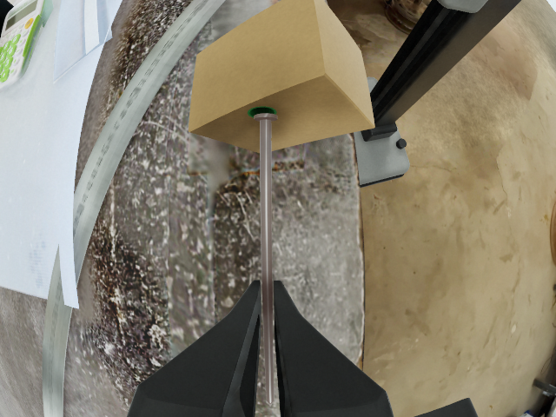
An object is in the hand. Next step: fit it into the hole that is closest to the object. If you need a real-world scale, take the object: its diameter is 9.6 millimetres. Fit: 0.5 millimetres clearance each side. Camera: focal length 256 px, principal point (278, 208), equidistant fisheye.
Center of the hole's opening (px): (262, 112)
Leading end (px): (265, 113)
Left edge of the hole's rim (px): (249, 113)
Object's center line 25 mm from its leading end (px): (265, 174)
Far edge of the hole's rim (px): (262, 118)
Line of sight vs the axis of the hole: 64°
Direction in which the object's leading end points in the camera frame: [0.00, -0.99, -0.14]
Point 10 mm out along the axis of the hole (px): (262, 134)
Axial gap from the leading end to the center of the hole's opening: 1.2 mm
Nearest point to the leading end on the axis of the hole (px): (262, 115)
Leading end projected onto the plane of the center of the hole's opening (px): (265, 110)

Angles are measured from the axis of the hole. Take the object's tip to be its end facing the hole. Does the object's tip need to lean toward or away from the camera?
It needs to lean away from the camera.

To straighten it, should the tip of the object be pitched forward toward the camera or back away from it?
The tip should be pitched back away from the camera.

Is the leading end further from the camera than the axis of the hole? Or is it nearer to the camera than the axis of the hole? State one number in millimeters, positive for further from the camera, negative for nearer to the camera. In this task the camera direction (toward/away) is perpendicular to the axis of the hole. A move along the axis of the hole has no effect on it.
-1.9

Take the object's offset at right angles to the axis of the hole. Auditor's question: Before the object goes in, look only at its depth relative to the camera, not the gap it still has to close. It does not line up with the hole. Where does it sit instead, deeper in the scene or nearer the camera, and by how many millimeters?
Nearer the camera, 1.9 mm

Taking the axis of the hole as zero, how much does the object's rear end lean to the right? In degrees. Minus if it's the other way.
-1
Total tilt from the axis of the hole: 13°
